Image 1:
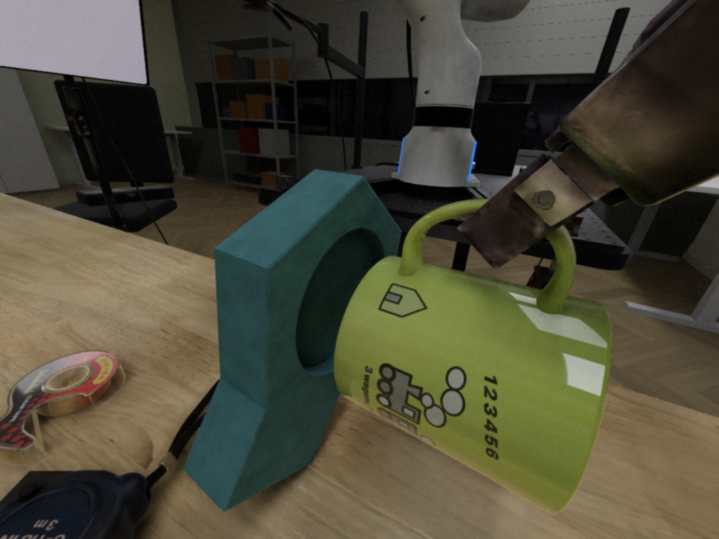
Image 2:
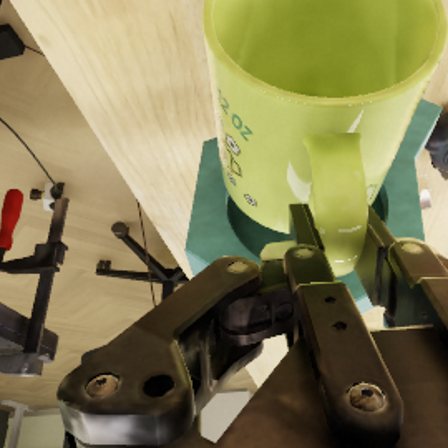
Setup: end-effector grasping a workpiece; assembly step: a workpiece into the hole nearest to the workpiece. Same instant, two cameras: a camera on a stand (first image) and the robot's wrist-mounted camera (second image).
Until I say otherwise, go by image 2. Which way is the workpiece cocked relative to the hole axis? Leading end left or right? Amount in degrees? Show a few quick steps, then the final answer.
Leading end at (301, 163)
50 mm back along its center line: (311, 99)
If it were straight, that would be at (309, 95)
The difference has a component of 2.1 px right
At about 2.31 px/mm, that's 2.1 / 2.31 = 0.9 mm
Its rear end leans asin(0.9 / 50) = 1° that way, so its leading end points left
=> Left, 1°
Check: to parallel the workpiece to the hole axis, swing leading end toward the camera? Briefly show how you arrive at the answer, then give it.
If it were straight, the workpiece would be seen about 37° from end-on
It's seen about 34° from end-on
Its rear end leans 37 - 34 = 3° toward the camera, so its leading end points away from the camera
=> Yes
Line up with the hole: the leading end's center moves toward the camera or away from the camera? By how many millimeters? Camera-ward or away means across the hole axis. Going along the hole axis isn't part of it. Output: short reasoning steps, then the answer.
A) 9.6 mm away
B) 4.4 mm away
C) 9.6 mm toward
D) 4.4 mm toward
Image 2: leading end at (301, 163), hole at (306, 198)
Image 1: leading end at (376, 325), hole at (349, 302)
Let g be the gap along the axis, d the offset away from image 2's camera, and s the offset to the right in image 2
s ≈ -5.2 mm
In image 2 it looks 17.6 mm out along the axis: 0.54 g + 0.84 d + 0.02 s = 17.6
In image 1 it looks 19.9 mm out along the axis: 0.89 g + 0.19 d - 0.42 s = 19.9
Solving: g = 17.9 mm, d = 9.6 mm
=> C
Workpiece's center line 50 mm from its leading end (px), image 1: (463, 359)
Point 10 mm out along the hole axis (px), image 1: (363, 308)
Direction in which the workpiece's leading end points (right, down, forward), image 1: [-0.84, -0.24, 0.49]
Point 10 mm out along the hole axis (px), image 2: (308, 188)
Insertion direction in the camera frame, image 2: [0.01, 0.52, 0.85]
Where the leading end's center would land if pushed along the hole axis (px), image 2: (299, 182)
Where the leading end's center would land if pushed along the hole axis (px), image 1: (351, 315)
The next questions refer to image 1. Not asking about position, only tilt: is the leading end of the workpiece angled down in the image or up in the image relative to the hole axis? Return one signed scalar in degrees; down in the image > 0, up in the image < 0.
1
